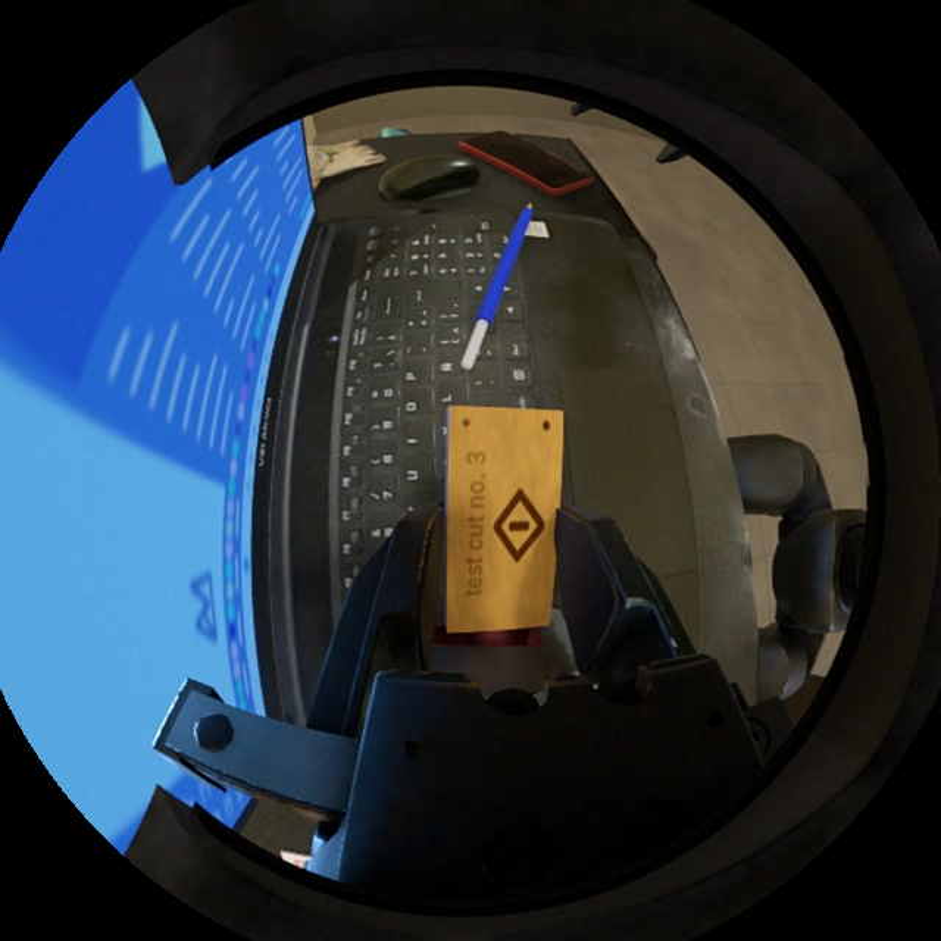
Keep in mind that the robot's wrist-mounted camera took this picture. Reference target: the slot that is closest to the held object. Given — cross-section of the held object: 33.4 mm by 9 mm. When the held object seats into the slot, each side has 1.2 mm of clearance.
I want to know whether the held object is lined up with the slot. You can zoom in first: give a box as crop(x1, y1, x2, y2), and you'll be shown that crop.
crop(280, 280, 700, 700)
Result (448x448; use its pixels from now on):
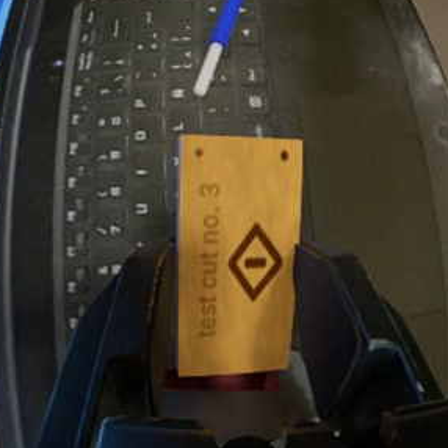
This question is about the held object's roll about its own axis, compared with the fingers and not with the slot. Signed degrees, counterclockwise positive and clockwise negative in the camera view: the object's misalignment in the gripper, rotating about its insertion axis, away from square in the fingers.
9°
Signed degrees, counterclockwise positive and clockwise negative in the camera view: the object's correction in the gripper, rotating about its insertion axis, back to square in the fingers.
-9°
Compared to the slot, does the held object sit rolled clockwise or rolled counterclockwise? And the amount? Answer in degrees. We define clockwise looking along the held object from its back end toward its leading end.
Counterclockwise, 7°
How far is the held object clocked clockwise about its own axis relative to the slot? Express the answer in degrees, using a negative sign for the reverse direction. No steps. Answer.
-7
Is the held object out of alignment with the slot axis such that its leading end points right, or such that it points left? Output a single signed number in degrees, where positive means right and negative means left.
1
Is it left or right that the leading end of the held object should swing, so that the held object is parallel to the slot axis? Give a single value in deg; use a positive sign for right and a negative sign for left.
-1
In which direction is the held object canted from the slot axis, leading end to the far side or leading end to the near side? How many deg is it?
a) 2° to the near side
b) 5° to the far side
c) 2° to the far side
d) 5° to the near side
a
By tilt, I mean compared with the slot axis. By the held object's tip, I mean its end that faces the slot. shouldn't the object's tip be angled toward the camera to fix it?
no
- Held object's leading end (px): (231, 366)
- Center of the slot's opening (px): (214, 380)
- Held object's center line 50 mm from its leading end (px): (239, 204)
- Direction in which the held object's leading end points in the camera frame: [-0.02, 1.00, 0.10]
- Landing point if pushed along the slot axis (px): (230, 382)
